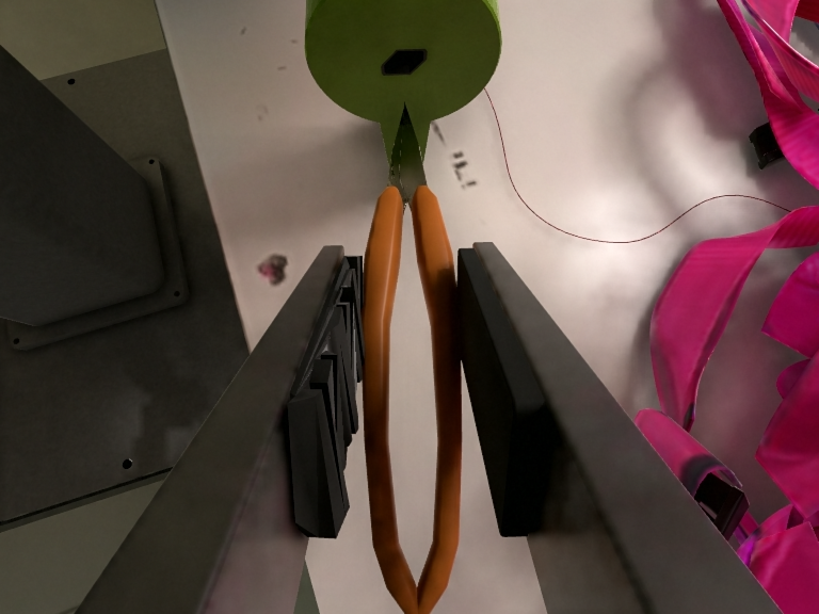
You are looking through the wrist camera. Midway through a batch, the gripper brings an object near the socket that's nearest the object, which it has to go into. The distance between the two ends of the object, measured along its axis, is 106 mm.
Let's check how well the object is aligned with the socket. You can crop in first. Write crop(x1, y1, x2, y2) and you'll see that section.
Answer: crop(300, 30, 490, 220)
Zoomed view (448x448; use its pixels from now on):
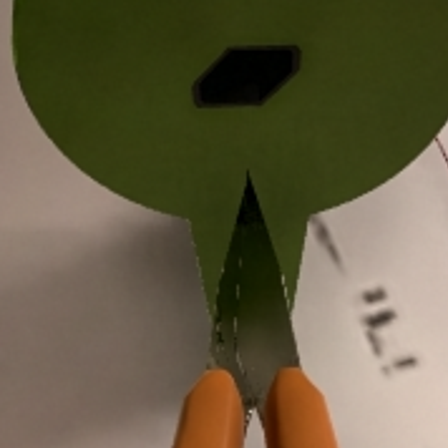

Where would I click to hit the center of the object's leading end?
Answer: [247, 176]

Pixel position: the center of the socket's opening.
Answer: [245, 77]

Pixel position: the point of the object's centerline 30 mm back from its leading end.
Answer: [254, 420]

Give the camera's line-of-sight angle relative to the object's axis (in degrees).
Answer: 44 degrees

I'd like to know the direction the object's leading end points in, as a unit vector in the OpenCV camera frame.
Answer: [-0.03, -0.93, 0.37]

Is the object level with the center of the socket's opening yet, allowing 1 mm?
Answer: No

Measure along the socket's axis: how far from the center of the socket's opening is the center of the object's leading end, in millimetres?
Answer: 5 mm

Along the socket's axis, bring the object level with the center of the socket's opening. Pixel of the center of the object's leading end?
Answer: [246, 138]

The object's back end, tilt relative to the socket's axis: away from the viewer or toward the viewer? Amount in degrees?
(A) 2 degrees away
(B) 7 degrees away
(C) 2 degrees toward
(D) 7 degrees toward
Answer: D

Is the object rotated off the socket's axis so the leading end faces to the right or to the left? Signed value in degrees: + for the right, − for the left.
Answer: 0

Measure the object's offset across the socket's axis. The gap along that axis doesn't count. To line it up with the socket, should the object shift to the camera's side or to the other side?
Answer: the camera's side
